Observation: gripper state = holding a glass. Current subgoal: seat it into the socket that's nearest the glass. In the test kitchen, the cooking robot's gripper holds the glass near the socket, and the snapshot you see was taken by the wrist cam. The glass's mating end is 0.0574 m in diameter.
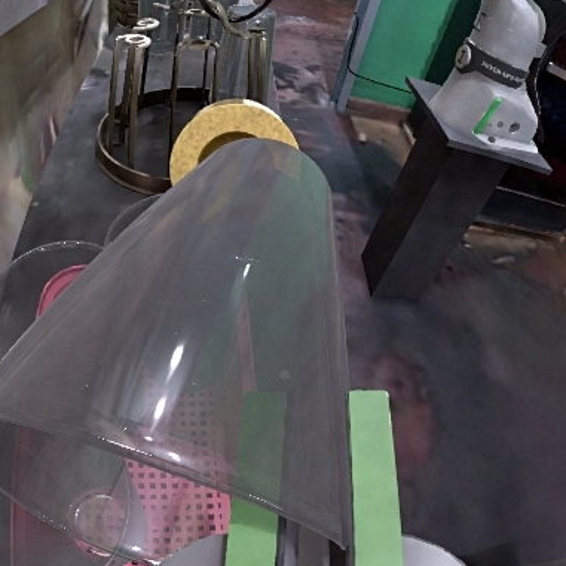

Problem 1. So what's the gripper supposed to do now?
Swing the glass's tail end 15° right and 7° up in the image, pivoting on its leading end. Shift the glass 10 mm left and 25 mm down in the image. Then guide it straight in.
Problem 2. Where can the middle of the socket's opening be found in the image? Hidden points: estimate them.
[235, 169]
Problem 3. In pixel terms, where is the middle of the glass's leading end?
[261, 203]
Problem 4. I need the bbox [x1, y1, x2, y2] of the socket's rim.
[196, 131, 274, 206]
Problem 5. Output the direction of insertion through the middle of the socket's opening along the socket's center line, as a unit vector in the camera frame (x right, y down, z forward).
[-0.16, -0.51, 0.84]
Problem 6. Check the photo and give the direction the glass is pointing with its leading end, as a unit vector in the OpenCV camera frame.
[0.10, -0.62, 0.78]
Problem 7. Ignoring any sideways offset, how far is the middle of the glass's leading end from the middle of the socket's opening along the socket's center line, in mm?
Unclear from nearly end-on: probably 130 to 162 mm. A look from the side would settle it.
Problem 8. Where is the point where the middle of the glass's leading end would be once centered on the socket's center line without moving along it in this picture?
[240, 263]
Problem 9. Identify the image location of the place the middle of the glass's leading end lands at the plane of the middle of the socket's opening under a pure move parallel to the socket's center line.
[247, 136]
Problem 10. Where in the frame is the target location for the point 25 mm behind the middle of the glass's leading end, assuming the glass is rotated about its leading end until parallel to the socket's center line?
[267, 228]
